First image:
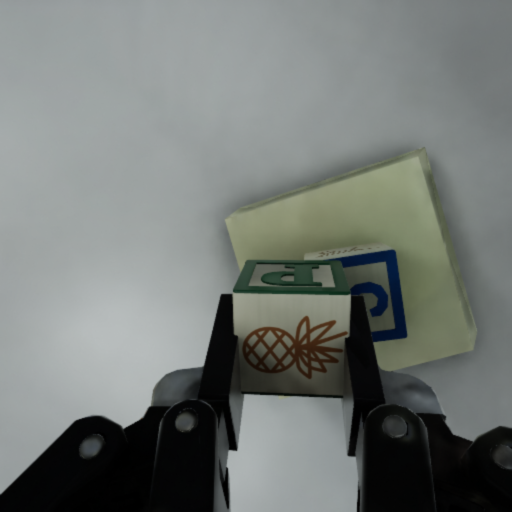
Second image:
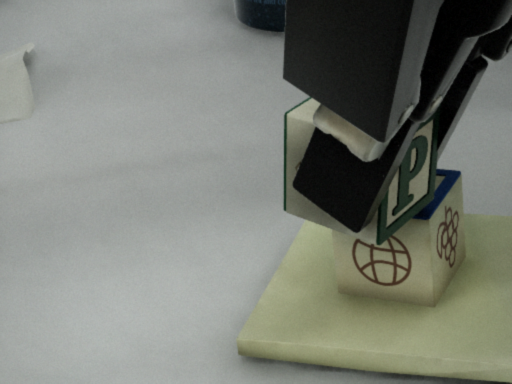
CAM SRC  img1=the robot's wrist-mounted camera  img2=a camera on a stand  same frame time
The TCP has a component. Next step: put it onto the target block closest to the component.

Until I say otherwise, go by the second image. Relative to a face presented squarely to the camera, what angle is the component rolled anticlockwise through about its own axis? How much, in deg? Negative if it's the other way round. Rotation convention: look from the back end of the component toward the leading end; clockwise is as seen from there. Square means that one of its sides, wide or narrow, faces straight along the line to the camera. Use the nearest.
-30

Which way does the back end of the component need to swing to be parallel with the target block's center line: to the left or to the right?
left

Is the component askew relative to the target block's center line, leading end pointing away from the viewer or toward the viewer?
away

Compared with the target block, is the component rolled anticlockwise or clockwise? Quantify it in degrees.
10° clockwise

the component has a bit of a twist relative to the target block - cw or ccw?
cw

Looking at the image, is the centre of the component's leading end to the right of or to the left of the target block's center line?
left

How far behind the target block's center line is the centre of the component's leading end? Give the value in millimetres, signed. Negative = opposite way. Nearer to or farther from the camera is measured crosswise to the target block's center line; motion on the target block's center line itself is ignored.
-17.4

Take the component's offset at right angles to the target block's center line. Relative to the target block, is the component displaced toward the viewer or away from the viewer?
Toward the viewer
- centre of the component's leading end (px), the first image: [292, 304]
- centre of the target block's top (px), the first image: [355, 300]
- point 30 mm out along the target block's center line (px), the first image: [369, 325]
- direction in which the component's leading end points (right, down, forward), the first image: [0.10, -0.25, 0.96]
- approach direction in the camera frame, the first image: [0.11, -0.11, 0.99]
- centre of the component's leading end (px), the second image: [359, 205]
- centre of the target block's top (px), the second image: [395, 188]
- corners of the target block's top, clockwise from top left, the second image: [366, 162], [462, 170], [429, 217], [327, 206]
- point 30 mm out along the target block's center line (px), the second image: [387, 89]
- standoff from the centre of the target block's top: 4.3 mm
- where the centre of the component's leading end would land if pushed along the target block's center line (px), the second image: [360, 220]
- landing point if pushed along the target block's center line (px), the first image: [293, 301]

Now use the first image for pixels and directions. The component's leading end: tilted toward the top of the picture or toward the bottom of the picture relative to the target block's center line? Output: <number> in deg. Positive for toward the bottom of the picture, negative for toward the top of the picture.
-8

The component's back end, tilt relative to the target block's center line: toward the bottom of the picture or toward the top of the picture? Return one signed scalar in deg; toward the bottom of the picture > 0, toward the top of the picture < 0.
8
